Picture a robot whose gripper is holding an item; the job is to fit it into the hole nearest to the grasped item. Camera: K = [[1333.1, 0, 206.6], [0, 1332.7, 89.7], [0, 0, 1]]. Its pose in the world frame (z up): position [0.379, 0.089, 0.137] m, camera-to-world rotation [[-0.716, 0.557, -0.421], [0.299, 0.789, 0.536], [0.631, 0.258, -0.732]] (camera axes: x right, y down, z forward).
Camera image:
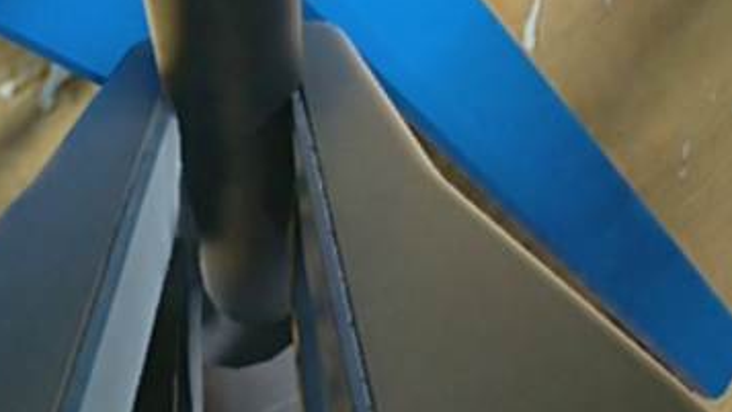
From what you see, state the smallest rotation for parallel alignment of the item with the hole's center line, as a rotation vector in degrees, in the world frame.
[14, -2, -8]
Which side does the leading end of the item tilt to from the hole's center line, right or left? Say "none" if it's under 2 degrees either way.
none
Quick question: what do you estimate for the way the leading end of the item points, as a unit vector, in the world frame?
[-0.14, 0.88, -0.46]
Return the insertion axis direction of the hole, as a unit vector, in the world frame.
[0.00, 0.97, -0.22]
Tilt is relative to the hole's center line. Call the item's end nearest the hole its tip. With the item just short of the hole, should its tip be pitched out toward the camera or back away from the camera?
Out toward the camera
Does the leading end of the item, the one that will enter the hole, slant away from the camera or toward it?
away
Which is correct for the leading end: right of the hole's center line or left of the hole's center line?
Right
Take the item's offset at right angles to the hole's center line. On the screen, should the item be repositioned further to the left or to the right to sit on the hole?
It should be repositioned further to the left.
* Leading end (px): [257, 279]
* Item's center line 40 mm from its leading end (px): [234, 89]
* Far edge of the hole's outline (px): [227, 254]
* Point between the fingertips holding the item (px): [237, 92]
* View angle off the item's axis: 22 degrees
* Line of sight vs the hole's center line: 37 degrees
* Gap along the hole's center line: 2.0 mm
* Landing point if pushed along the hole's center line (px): [259, 290]
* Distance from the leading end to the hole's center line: 3.0 mm
